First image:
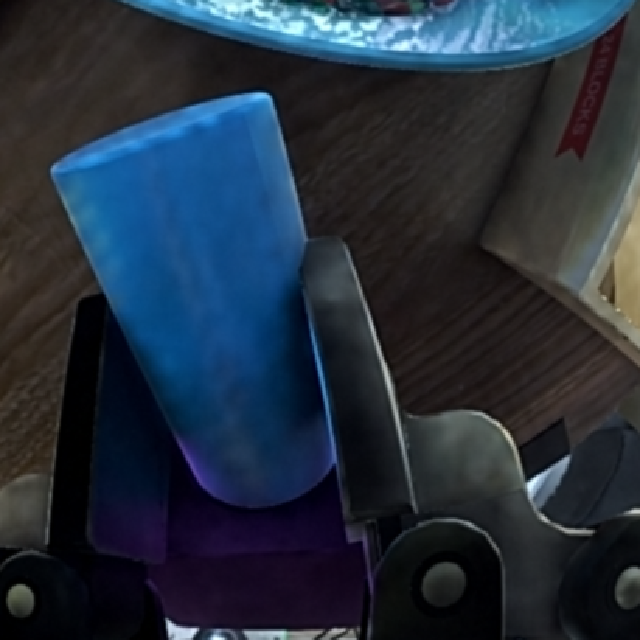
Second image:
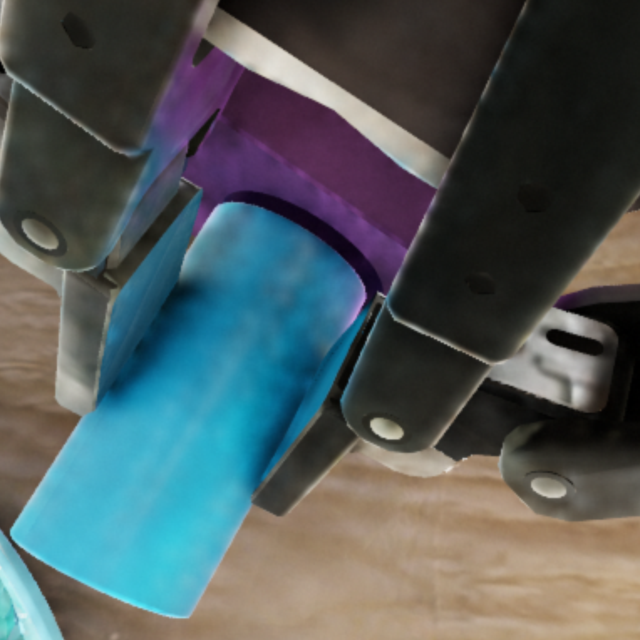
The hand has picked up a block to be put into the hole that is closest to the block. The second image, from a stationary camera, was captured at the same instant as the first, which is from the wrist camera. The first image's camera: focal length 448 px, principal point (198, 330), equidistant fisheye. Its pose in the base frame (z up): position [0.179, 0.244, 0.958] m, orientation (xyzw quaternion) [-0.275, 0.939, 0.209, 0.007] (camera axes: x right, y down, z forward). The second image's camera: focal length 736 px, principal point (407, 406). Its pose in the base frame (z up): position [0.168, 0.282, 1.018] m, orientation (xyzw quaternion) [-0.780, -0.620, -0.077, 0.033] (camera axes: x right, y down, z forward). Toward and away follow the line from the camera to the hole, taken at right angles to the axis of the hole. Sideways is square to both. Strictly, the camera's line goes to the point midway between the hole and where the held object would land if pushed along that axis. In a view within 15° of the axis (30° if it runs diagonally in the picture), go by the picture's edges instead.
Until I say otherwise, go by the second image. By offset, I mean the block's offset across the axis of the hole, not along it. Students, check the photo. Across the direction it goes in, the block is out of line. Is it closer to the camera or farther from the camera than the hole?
Closer

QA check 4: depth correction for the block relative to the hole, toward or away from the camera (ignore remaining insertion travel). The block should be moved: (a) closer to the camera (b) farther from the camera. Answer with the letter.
b

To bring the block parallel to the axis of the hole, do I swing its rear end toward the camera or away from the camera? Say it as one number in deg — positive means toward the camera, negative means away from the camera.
3

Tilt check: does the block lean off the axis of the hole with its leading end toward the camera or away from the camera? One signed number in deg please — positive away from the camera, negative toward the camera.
-3

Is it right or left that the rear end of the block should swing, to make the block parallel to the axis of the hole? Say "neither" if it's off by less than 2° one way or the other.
neither

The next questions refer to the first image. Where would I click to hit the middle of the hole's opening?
(260, 443)

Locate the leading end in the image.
(265, 445)

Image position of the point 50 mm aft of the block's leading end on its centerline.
(181, 193)

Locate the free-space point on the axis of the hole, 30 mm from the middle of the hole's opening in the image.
(222, 325)

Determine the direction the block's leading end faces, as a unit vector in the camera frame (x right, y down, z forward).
[0.30, 0.80, 0.52]

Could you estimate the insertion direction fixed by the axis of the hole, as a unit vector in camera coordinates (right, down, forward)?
[0.29, 0.78, 0.56]

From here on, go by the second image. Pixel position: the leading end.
(291, 256)

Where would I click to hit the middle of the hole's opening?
(302, 254)

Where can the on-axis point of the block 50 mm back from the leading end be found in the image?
(136, 518)

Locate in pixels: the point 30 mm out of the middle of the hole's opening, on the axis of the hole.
(213, 398)

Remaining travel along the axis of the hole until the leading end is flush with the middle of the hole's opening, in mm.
2 mm

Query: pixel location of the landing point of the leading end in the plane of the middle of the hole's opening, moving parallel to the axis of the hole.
(298, 245)

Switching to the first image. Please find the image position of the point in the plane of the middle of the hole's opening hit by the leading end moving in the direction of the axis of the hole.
(267, 452)
